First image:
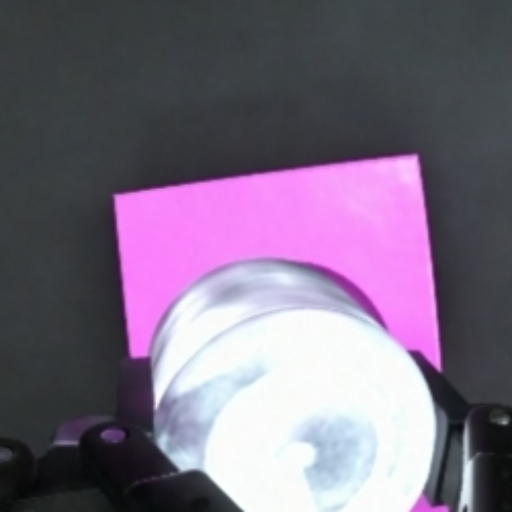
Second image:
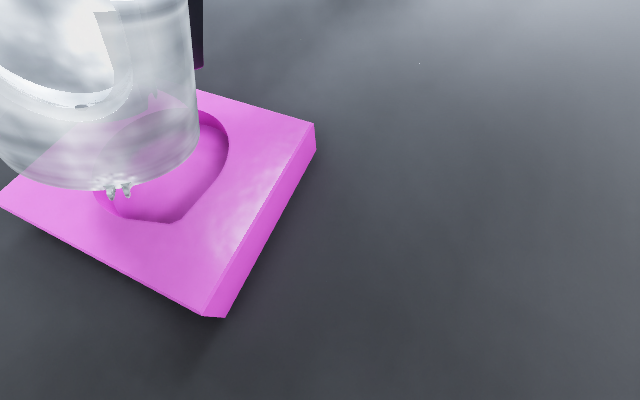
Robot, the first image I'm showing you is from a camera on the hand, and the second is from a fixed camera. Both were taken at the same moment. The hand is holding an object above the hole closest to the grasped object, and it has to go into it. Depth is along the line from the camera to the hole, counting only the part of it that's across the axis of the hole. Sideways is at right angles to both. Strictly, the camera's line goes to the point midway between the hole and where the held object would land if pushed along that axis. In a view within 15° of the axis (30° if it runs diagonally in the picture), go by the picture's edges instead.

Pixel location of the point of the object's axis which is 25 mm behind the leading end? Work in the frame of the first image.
x=270, y=415
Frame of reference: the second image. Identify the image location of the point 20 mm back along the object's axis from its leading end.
x=89, y=79
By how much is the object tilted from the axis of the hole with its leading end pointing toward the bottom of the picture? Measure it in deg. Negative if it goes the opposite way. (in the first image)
-13
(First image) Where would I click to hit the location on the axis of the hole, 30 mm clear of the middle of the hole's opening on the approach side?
x=265, y=390
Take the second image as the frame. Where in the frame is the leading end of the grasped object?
x=112, y=131
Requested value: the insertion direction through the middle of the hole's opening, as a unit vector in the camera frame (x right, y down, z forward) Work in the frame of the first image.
[0.28, -0.02, 0.96]
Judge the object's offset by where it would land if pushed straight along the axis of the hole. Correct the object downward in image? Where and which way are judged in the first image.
Yes
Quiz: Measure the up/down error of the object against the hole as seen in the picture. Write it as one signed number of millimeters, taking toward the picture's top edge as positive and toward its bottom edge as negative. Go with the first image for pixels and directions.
+2.2 mm
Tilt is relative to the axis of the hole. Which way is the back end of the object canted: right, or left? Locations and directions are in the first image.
It's canted right.
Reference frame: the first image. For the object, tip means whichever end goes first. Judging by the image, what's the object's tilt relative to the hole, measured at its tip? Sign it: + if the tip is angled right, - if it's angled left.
-18°
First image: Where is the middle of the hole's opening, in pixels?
x=282, y=375
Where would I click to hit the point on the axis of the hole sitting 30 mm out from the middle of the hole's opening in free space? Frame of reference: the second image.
x=107, y=107
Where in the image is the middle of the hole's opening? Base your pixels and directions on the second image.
x=162, y=160
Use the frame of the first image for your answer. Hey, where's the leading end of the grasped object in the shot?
x=253, y=376
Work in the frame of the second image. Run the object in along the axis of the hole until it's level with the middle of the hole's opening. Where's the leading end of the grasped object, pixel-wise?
x=151, y=165
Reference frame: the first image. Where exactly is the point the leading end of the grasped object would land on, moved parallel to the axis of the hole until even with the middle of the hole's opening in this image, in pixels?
x=267, y=367
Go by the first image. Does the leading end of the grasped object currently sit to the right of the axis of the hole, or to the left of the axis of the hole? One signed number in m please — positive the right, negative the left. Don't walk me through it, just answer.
-0.0044
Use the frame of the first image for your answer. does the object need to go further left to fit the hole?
no
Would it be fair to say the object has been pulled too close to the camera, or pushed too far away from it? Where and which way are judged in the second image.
pushed
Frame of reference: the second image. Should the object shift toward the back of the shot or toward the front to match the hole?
Toward the front
